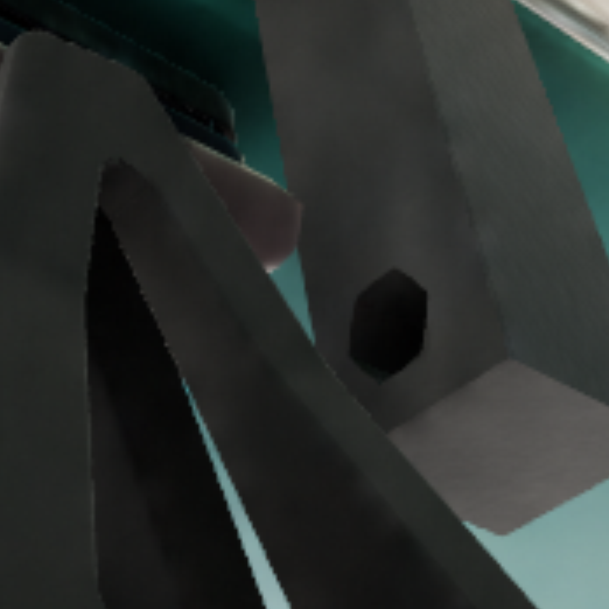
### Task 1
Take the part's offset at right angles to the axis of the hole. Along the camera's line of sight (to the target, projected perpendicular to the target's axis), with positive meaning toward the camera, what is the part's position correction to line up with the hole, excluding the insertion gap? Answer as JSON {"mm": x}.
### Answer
{"mm": 6.4}

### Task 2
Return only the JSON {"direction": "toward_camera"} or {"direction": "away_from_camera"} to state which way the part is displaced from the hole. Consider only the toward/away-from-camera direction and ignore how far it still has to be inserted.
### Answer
{"direction": "away_from_camera"}

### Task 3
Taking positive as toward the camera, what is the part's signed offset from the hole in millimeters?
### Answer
-6.4 mm

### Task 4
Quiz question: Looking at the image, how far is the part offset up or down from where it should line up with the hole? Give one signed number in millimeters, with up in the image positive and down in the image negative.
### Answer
+3.3 mm
